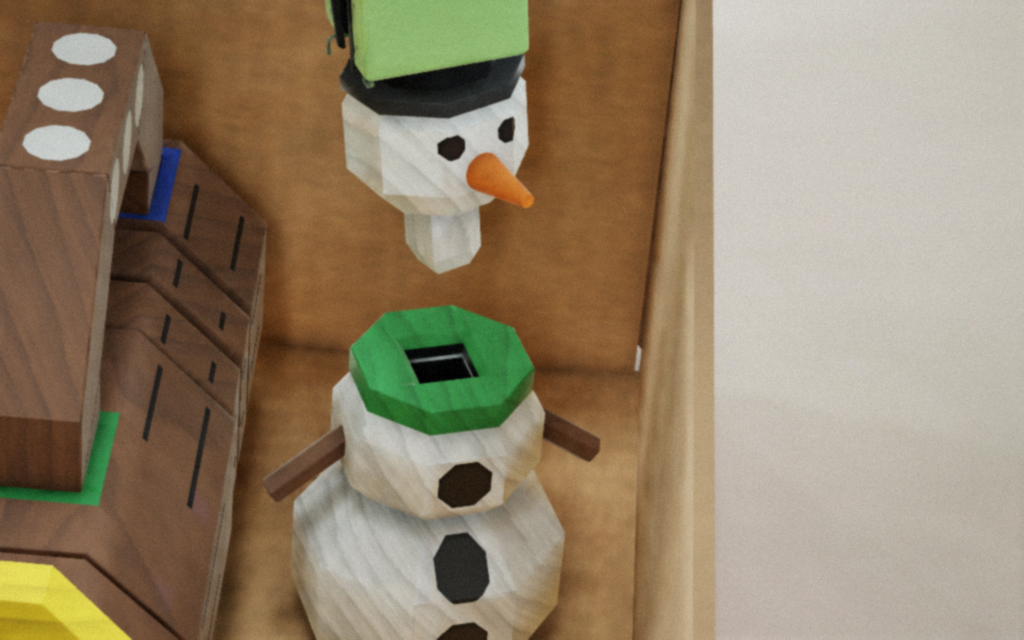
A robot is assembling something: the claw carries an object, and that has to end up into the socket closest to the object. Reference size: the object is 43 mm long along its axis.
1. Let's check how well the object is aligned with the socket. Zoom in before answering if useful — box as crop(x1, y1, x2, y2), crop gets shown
crop(250, 0, 640, 390)
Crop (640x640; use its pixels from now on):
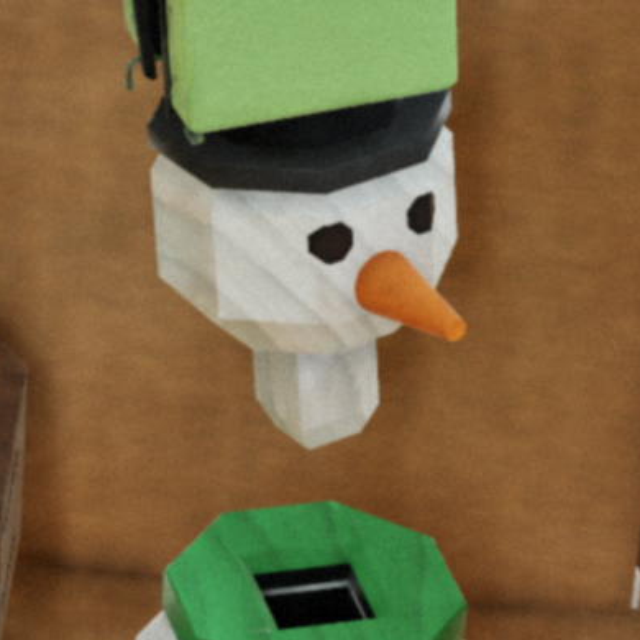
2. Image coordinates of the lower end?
(319, 430)
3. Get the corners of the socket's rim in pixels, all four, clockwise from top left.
(244, 558), (354, 545), (388, 612), (275, 626)
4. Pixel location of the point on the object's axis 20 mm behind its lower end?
(306, 225)
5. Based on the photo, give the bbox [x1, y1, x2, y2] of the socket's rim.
[244, 545, 388, 626]
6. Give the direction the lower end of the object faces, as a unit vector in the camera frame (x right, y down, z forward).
[0.04, 0.87, 0.50]
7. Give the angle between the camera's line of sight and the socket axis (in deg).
54.0°
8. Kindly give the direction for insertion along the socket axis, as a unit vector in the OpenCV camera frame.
[-0.08, 0.81, 0.58]
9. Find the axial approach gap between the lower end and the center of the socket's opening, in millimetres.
14.6 mm
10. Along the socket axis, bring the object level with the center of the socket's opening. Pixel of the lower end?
(308, 566)
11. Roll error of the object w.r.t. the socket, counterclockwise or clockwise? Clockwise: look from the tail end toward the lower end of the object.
Counterclockwise
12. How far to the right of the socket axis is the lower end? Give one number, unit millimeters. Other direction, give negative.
-0.8
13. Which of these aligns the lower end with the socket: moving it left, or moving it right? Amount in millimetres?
Right, 0.8 mm
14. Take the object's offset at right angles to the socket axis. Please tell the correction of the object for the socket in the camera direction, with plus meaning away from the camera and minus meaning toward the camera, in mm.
-2.8 mm
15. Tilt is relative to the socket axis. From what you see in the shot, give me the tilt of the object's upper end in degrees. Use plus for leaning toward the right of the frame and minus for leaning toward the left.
-7.0°
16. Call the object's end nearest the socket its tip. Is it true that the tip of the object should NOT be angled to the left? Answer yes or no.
no
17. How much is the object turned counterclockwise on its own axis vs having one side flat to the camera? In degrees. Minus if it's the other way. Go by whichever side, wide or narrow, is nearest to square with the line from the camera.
+30.6
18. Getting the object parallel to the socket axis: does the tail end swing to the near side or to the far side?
Near side
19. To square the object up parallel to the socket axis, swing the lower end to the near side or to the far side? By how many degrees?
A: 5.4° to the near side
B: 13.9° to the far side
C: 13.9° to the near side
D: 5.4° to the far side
D
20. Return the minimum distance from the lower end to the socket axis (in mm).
2.9 mm
